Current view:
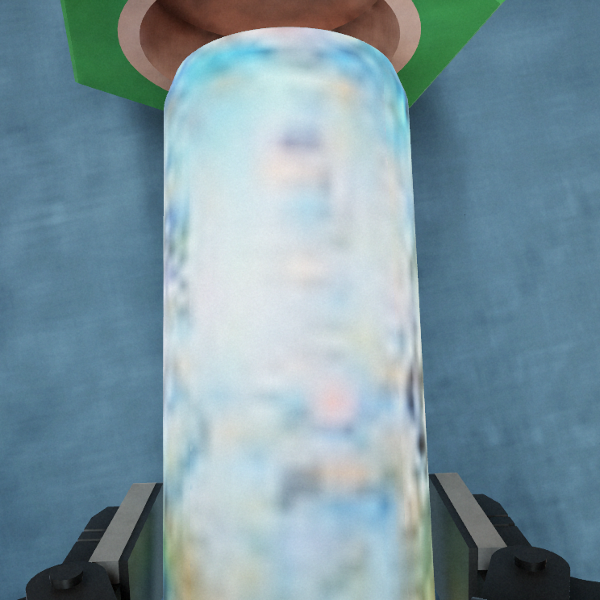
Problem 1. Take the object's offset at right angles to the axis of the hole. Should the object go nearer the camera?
Yes
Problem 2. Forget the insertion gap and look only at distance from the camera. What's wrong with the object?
Too far from the camera.
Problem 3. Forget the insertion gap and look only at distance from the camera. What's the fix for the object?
Move it toward the camera.
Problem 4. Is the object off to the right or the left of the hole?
It's off to the right.
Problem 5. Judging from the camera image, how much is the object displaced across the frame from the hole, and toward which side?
3 mm toward the right
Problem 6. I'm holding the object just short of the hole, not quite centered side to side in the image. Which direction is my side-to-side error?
Rightward.
